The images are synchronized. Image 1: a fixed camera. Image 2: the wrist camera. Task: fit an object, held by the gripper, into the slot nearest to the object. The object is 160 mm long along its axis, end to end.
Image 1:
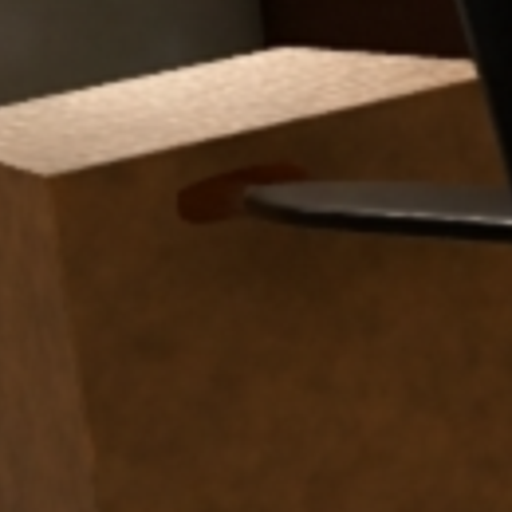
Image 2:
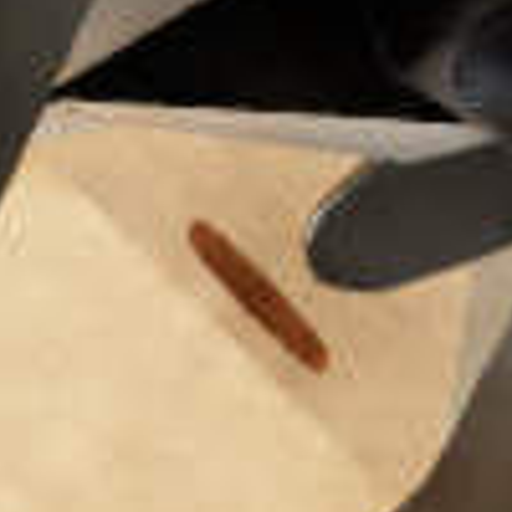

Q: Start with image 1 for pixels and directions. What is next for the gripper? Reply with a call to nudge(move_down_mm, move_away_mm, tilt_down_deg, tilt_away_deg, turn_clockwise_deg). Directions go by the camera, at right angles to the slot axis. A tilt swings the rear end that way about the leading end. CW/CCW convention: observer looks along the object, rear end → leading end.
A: nudge(-0.1, 0.4, 5, 1, 0)
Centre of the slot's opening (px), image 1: (244, 193)
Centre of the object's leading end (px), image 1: (264, 199)
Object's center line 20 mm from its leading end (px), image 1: (374, 205)
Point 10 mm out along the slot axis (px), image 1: (293, 205)
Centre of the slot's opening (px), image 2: (260, 297)
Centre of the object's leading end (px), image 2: (317, 268)
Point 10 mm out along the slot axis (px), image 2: (367, 230)
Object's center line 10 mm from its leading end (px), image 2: (422, 206)
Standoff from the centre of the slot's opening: 5 mm
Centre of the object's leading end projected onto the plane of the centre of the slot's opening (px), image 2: (264, 302)
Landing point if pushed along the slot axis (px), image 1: (240, 193)
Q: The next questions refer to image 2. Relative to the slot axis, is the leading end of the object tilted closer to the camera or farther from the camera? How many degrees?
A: 5° farther
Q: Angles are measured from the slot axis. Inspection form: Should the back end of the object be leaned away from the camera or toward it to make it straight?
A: The back end should be leaned 5° away from the camera.
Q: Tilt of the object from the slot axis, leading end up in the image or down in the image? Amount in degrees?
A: 1° up
